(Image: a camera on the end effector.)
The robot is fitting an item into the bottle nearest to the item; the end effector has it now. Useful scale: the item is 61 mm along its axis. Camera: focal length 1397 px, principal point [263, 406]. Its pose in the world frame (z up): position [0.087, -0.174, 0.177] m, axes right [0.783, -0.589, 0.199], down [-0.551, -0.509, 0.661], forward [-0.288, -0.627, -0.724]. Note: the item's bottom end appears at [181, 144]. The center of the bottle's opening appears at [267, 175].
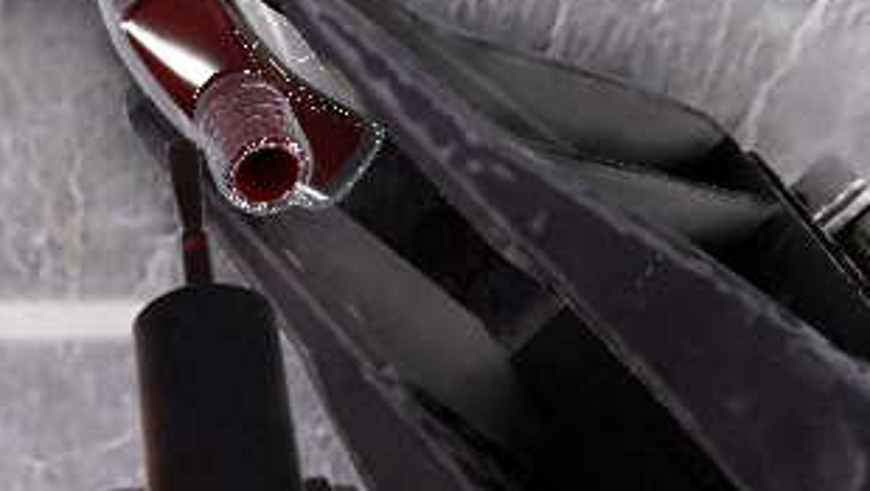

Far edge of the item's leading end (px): [186, 156]
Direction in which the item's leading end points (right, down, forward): [-0.12, -0.85, 0.52]
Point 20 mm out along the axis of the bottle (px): [305, 276]
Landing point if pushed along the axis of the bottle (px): [179, 139]
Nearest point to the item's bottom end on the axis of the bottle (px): [269, 181]
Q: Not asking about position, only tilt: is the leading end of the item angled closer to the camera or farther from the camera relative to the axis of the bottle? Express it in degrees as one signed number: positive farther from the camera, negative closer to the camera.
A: -14.5
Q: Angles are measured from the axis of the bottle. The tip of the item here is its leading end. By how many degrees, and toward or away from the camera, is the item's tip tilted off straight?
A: 14.5 degrees, toward the camera.
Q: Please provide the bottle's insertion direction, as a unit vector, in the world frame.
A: [0.00, 0.00, -1.00]
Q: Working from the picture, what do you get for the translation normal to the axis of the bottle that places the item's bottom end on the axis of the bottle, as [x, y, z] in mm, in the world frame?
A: [4.4, -11.0, 0.0]
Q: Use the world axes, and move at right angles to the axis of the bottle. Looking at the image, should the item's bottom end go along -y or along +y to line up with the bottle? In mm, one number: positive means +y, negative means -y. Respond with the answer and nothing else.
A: -11.0
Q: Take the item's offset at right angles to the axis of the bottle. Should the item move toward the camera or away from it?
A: away
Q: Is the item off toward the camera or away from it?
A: toward
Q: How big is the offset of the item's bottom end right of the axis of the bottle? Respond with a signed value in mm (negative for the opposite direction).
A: -8.2
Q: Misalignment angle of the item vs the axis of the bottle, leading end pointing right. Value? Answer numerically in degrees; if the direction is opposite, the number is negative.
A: 8.0
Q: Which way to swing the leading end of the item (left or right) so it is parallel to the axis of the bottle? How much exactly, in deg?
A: Left, 8.0 degrees
